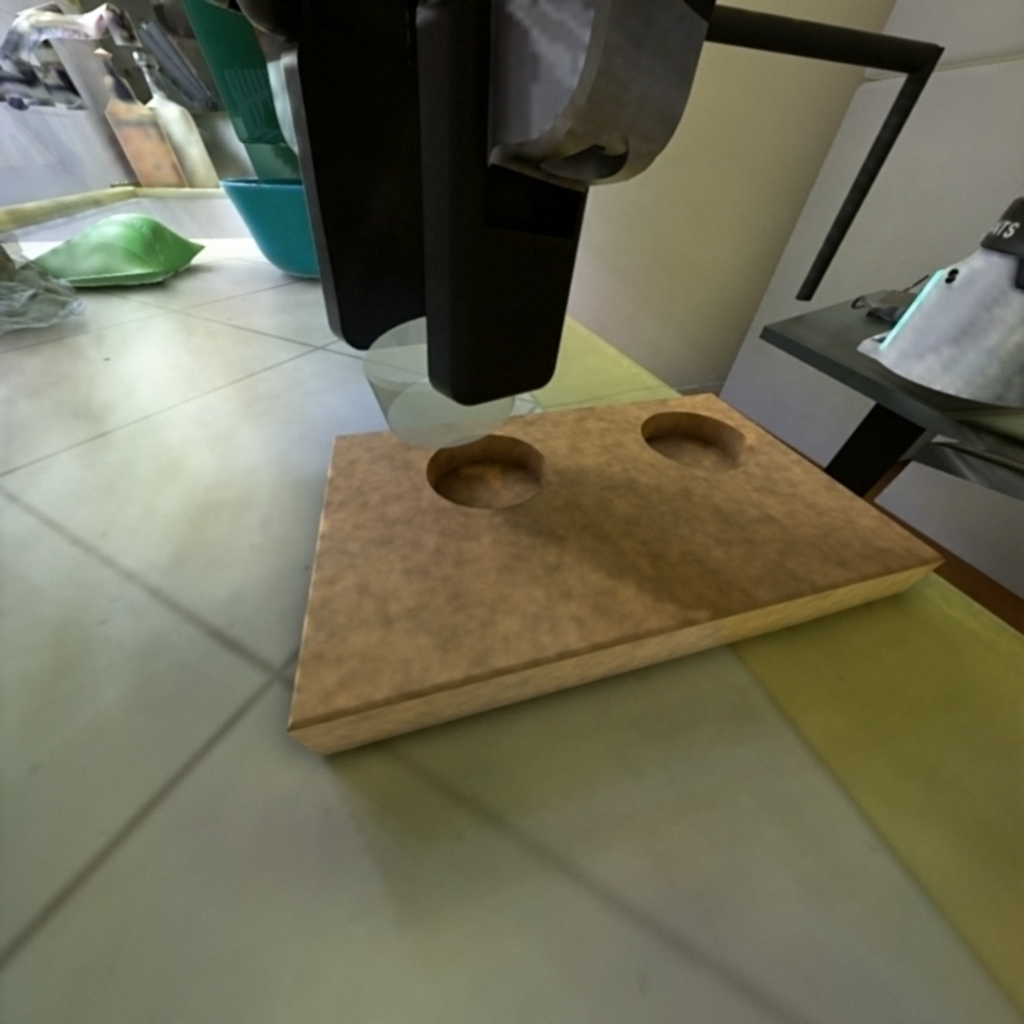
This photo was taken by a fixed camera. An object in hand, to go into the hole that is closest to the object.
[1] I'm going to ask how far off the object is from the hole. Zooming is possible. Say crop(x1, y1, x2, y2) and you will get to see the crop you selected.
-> crop(320, 330, 670, 680)
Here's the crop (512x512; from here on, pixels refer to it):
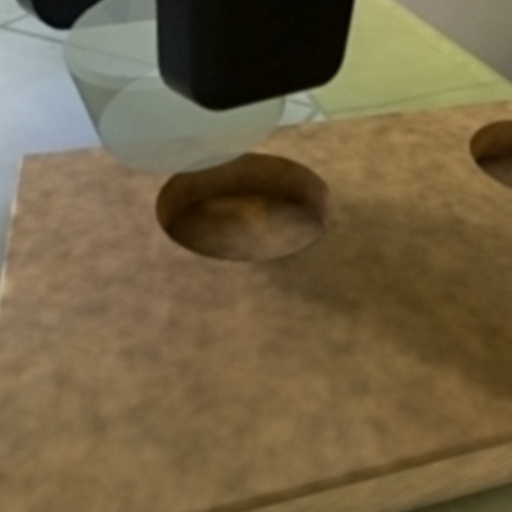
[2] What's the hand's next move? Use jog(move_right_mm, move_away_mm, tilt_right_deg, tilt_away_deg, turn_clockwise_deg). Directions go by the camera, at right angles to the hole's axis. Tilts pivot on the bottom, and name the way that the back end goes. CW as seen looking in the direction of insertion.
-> jog(7.1, -4.6, 8, 6, 0)
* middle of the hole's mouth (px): (245, 200)
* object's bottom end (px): (191, 109)
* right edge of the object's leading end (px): (284, 95)
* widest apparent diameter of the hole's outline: 178 px
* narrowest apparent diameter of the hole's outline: 109 px
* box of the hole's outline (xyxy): [155, 152, 333, 261]
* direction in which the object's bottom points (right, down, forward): [0.10, 0.62, 0.78]
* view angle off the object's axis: 57 degrees
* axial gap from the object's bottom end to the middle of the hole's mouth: 13.2 mm
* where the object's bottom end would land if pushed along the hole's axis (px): (199, 185)
